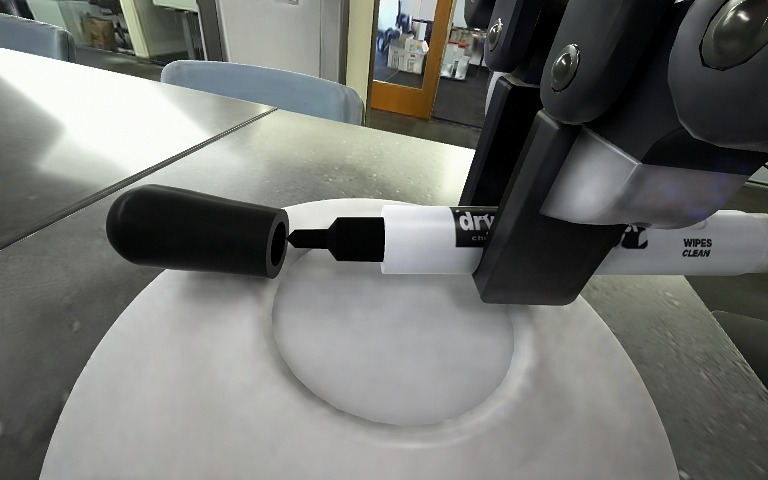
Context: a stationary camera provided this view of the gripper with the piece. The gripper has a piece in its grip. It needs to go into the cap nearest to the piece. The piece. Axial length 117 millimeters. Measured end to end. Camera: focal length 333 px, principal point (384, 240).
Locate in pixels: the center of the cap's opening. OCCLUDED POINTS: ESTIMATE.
(278, 243)
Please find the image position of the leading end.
(285, 238)
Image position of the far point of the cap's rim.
(284, 244)
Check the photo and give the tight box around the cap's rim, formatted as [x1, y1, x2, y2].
[270, 221, 285, 266]
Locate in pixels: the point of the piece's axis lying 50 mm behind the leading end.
(508, 240)
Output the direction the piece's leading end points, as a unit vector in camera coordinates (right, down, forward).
[-1.00, -0.01, -0.10]
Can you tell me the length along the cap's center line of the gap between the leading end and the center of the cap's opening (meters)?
0.0030 m
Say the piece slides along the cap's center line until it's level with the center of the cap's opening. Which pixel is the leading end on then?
(271, 236)
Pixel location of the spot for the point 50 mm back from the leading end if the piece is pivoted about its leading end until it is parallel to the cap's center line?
(513, 272)
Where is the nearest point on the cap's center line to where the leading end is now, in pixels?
(291, 245)
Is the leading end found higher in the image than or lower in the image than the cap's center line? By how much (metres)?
higher, 0.0014 m
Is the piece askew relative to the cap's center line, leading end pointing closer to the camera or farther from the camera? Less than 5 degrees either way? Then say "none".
none
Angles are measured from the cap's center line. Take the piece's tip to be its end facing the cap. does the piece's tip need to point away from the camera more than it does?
yes
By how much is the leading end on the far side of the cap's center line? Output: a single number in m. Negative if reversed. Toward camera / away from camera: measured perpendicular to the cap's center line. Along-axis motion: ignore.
-0.0060
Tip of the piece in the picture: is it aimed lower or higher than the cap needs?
lower
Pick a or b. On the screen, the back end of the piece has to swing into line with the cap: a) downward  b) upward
a
